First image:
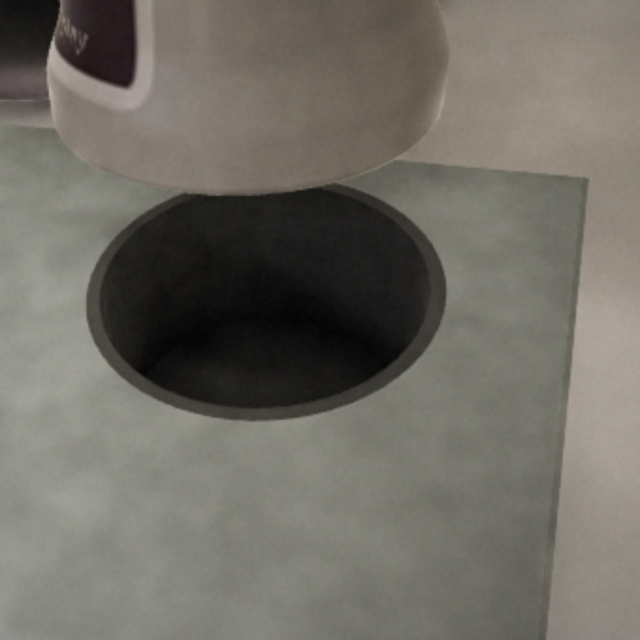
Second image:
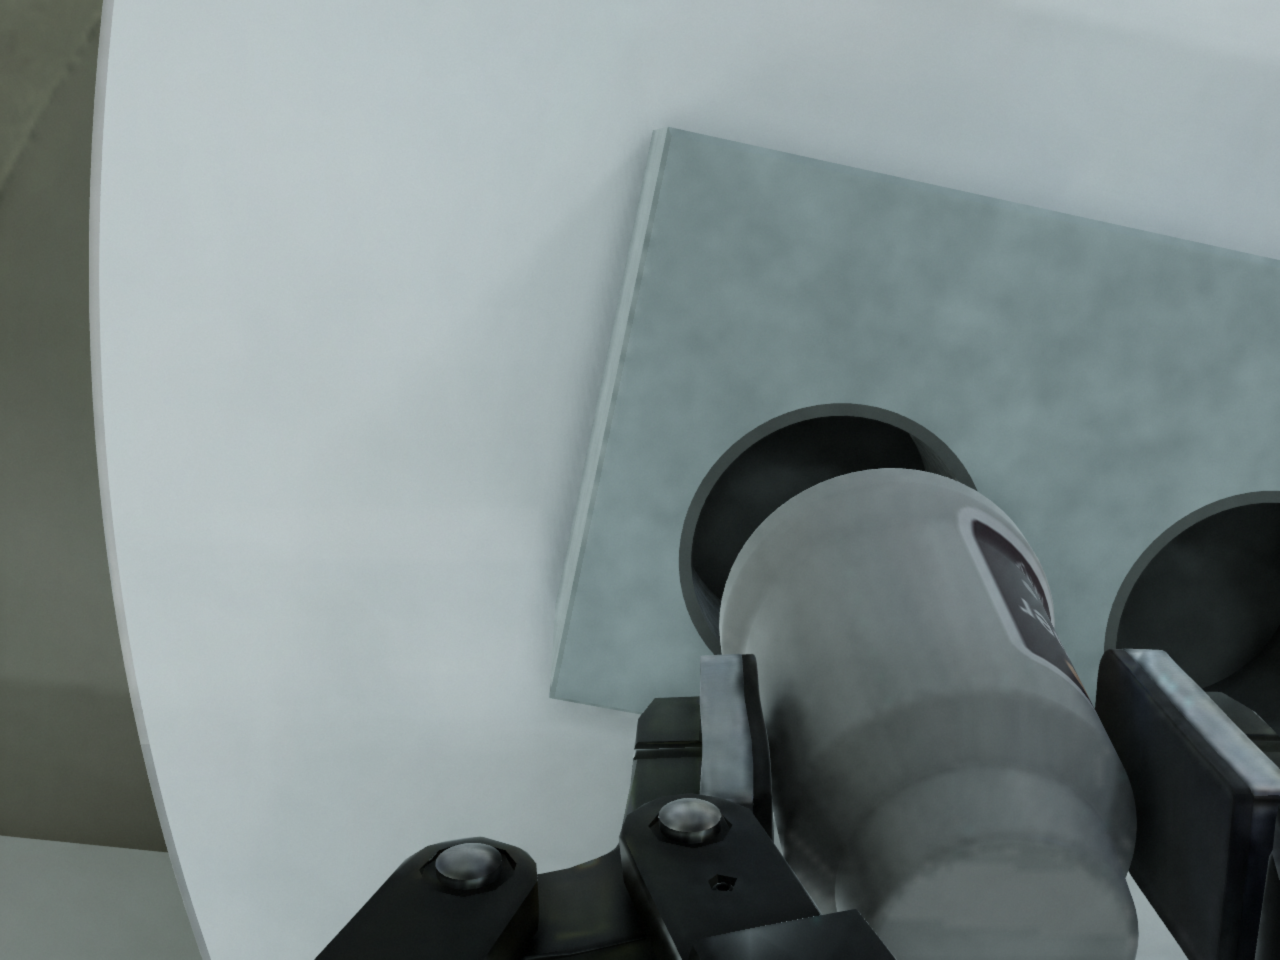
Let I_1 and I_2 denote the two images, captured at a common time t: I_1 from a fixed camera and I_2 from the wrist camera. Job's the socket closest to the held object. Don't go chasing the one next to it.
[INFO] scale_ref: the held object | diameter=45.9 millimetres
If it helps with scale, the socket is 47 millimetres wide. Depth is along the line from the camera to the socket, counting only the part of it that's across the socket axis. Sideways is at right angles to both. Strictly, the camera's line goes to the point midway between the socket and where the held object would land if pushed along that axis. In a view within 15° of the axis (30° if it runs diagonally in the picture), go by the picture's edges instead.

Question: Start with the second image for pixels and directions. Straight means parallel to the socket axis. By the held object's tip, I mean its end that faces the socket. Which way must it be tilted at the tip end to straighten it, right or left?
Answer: left
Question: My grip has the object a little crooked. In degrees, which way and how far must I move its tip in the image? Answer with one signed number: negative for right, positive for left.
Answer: 6°
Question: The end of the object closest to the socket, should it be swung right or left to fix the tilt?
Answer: It should be swung left.
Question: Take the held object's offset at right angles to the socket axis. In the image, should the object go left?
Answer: Yes
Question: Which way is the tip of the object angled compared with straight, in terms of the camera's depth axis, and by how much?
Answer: Toward the camera, 4°
